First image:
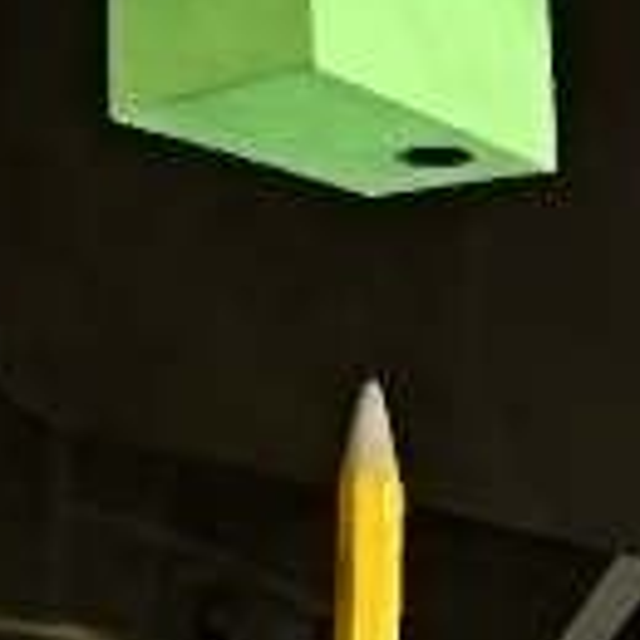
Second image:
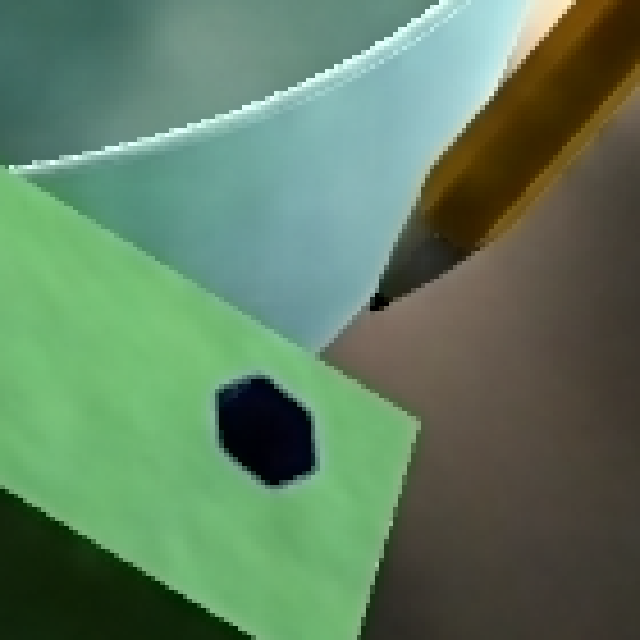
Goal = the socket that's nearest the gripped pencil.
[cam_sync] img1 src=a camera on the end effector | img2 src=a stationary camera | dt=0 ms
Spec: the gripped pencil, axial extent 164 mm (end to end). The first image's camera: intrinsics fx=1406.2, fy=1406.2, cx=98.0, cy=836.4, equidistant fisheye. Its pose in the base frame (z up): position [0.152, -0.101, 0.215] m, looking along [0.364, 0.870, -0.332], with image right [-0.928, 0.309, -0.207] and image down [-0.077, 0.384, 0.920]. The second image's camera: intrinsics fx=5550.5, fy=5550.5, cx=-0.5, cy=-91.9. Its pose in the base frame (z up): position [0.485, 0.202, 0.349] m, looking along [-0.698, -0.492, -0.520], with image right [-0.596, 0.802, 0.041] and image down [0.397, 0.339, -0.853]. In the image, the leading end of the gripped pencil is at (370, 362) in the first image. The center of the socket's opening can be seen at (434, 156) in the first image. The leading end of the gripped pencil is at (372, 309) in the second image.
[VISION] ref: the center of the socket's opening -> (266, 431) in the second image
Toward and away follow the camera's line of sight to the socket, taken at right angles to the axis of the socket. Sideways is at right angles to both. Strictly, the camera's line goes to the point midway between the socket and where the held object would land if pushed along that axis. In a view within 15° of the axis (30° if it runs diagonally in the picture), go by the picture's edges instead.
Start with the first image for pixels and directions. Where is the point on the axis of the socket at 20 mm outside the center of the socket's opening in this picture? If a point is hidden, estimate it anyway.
(437, 314)
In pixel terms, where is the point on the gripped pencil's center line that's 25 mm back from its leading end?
(368, 567)
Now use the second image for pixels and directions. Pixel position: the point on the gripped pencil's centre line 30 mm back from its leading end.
(567, 87)
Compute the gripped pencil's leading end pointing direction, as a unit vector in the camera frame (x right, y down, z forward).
[-0.43, 0.59, 0.69]
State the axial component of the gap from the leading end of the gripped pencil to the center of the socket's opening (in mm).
26.1 mm
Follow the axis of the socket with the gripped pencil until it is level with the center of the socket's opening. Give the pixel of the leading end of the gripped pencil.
(198, 462)
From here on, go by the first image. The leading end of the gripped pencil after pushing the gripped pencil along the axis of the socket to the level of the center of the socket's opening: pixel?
(368, 155)
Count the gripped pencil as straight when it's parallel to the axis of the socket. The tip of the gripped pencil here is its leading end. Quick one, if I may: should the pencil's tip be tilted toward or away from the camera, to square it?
Toward
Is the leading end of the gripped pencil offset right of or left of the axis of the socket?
Left
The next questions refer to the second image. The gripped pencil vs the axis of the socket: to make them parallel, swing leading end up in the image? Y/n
Yes
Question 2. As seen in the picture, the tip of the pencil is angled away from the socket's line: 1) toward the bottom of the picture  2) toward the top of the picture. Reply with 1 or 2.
1
